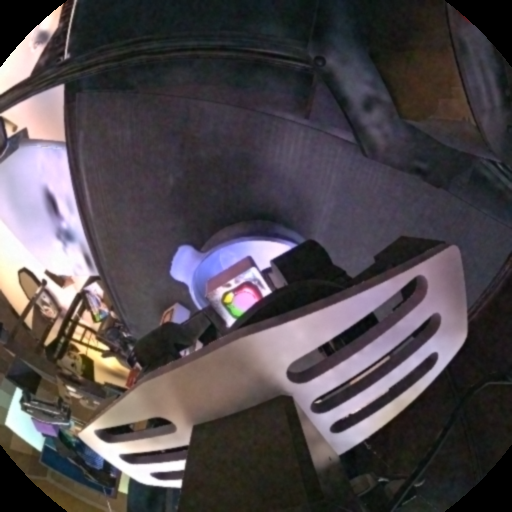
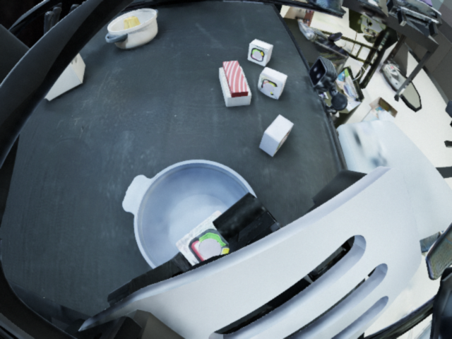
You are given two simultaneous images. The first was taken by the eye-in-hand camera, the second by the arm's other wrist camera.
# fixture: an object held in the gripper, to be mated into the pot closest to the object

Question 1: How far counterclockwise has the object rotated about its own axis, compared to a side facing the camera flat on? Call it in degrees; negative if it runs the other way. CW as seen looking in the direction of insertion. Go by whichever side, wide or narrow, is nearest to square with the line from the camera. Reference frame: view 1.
21
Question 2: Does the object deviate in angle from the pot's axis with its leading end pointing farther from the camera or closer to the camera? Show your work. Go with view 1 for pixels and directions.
Leading end at [240, 286]
20 mm back along its center line: [243, 300]
If it were straight, that would be at [239, 307]
The difference has a component of 5.7 px closer to the camera
At about 0.92 px/mm, that's 5.7 / 0.92 = 6.2 mm
Its tail end leans asin(6.2 / 20) = 18° that way, so its leading end points farther from the camera
Answer: Farther
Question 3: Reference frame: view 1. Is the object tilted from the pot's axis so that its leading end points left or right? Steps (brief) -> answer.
Leading end at [240, 286]
20 mm back along its center line: [243, 300]
If it were straight, that would be at [239, 307]
The difference has a component of 4.2 px right
At about 1.45 px/mm, that's 4.2 / 1.45 = 2.9 mm
Its tail end leans asin(2.9 / 20) = 8° that way, so its leading end points left
Answer: Left
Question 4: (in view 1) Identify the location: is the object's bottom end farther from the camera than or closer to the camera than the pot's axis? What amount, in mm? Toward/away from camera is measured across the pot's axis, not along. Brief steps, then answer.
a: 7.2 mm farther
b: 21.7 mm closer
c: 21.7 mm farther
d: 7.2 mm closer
Leading end at [240, 286], pot at [257, 294]
Gap along the axis ≈ 11.1 mm
Pushed straight in, it lands at [241, 276]
Its miss has a component of 18.0 px closer to the camera
Scale that way ≈ 0.83 px/mm
Offset = 18.0 / 0.83 = 21.7 mm
Answer: b
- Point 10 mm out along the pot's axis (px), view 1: [257, 303]
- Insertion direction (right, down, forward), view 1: [-0.01, -0.62, 0.79]
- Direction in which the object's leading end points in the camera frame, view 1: [-0.16, -0.34, 0.93]
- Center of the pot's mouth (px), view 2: [195, 220]
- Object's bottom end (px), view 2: [214, 241]
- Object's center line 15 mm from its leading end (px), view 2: [211, 246]
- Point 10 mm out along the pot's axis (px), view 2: [194, 218]
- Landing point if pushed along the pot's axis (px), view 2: [214, 241]
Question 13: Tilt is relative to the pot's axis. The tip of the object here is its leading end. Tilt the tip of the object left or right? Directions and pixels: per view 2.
Left
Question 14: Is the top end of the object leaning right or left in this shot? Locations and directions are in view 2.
Left.
